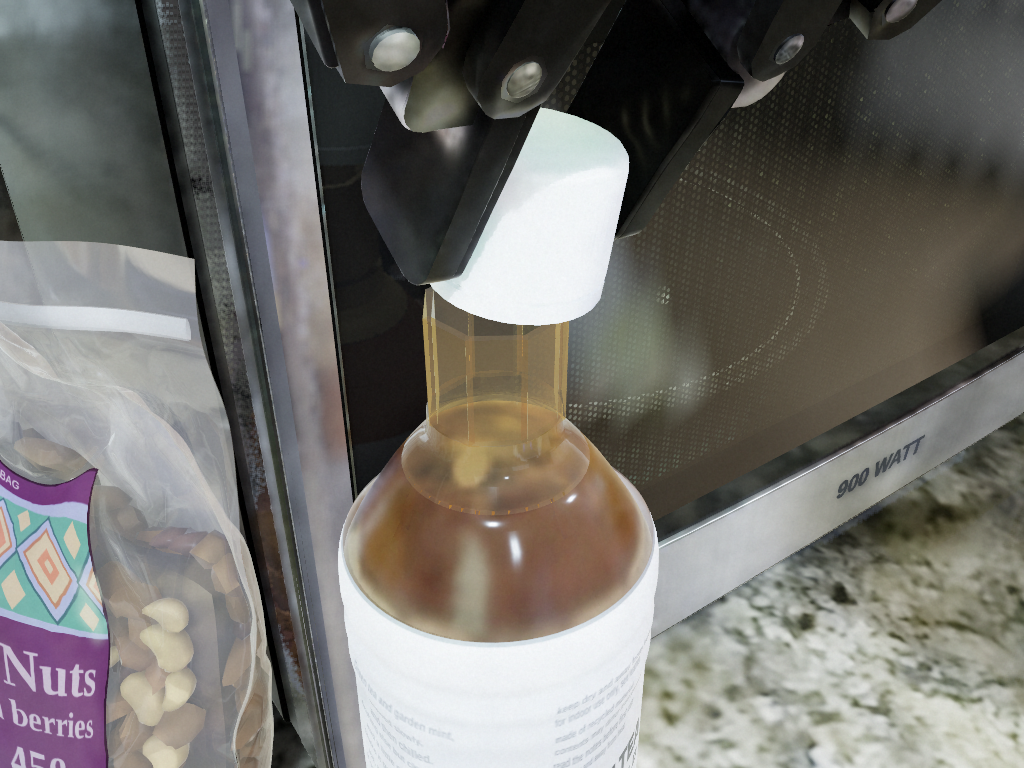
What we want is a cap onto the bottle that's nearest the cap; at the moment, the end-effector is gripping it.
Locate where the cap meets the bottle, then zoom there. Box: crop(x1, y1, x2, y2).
crop(280, 120, 570, 410)
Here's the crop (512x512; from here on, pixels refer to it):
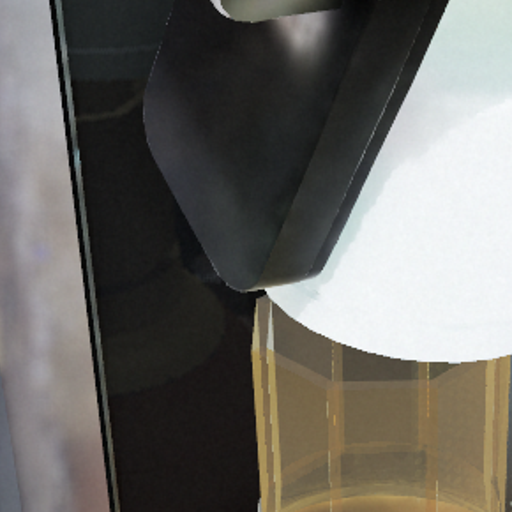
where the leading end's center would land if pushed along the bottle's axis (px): [412, 312]
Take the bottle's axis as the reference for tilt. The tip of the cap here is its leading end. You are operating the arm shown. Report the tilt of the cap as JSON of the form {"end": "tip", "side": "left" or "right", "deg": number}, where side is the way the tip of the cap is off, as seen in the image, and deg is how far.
{"end": "tip", "side": "left", "deg": 8}
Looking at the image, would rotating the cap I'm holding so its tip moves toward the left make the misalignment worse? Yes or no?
Yes
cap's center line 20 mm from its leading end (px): [442, 77]
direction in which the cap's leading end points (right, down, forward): [-0.13, 0.81, 0.57]
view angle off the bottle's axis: 60°
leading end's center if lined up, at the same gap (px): [379, 286]
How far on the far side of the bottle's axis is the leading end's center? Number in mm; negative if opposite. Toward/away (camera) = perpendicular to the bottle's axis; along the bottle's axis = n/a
1.8
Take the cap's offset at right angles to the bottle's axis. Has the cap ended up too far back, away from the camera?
Yes
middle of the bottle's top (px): [379, 322]
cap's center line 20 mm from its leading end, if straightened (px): [411, 74]
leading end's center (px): [412, 276]
